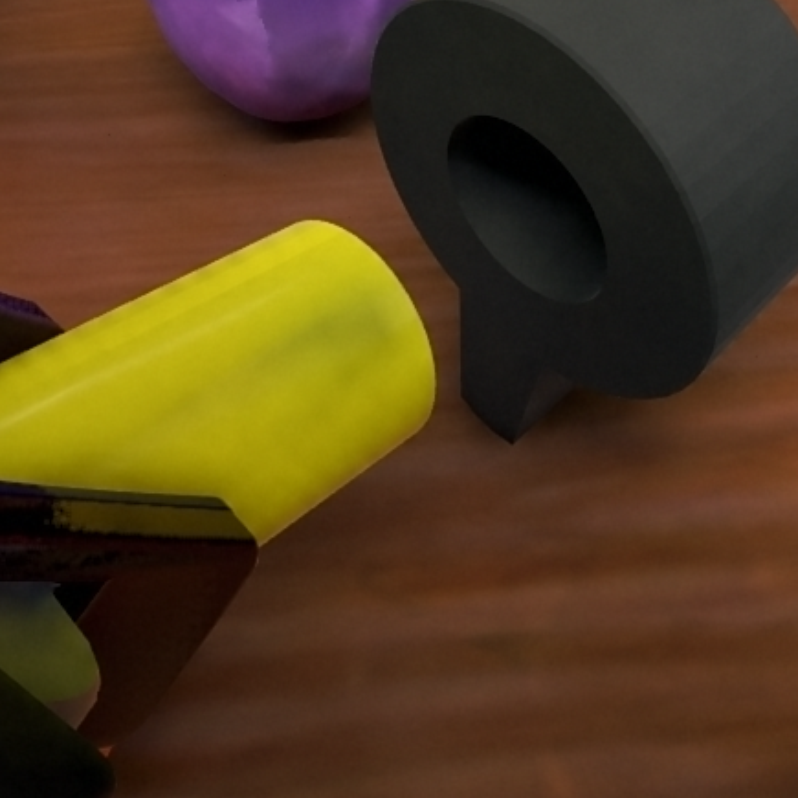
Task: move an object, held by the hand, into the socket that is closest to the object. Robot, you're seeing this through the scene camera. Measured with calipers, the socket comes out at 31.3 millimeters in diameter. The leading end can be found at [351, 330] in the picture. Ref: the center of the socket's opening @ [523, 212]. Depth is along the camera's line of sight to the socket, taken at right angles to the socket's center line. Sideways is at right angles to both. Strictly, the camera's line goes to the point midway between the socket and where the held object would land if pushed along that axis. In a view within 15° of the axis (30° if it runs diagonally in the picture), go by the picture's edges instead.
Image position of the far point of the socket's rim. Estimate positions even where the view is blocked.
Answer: [482, 242]

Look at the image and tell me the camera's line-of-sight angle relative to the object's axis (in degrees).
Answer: 59.6°

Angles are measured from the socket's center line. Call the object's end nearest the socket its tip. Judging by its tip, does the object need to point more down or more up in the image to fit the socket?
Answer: up

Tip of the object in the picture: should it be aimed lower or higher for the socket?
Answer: higher

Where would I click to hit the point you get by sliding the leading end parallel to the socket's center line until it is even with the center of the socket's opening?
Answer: [522, 201]

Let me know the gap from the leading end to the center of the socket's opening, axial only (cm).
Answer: 3.0 cm

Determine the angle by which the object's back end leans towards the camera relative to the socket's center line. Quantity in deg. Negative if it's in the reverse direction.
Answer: +11.6

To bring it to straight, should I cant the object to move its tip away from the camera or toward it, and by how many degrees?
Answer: Tip toward the camera, 11.6°

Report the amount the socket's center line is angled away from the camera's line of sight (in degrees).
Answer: 59.9°

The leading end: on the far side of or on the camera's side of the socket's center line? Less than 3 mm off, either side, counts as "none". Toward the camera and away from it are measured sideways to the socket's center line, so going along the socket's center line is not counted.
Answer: none

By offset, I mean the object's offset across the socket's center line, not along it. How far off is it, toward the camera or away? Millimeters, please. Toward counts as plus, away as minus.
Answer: +1 mm

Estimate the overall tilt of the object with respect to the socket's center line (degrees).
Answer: 12.9°
